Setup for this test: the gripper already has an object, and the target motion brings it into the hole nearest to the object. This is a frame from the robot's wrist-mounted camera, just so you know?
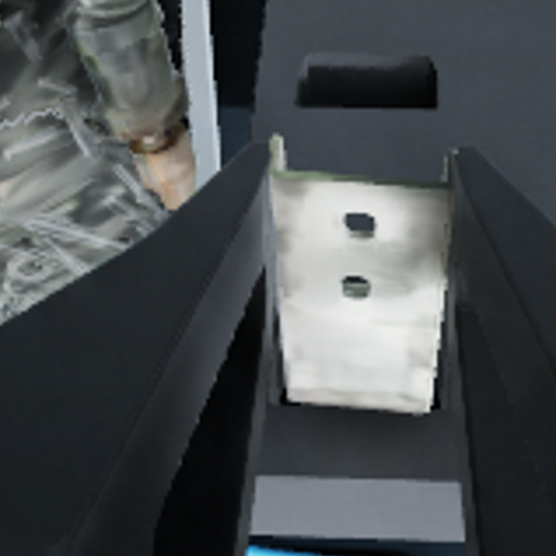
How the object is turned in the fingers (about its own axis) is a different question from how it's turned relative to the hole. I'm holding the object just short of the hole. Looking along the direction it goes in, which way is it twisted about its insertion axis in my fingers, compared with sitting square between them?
Clockwise

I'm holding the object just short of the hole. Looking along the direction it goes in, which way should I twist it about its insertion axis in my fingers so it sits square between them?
Counterclockwise

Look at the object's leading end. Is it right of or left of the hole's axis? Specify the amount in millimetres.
0 mm

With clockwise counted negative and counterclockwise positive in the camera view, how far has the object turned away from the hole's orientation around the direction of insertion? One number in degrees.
-4°

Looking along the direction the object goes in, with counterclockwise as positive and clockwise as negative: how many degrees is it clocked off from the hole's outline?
-4°

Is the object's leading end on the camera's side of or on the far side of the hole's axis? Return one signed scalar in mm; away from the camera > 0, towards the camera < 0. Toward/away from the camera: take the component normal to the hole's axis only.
-5

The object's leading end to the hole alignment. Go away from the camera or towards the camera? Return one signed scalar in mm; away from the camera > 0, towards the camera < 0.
5

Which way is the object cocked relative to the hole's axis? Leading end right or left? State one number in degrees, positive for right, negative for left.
0

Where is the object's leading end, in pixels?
(360, 382)

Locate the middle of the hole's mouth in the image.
(359, 362)

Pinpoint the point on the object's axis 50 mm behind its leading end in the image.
(362, 180)

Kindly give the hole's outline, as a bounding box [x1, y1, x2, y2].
[269, 320, 448, 409]

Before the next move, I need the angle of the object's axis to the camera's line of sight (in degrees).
25°

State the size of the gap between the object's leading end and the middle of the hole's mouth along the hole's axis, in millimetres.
3 mm

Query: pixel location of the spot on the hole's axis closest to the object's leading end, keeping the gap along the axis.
(359, 353)

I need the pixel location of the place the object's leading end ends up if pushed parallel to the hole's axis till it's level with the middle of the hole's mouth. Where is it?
(360, 391)
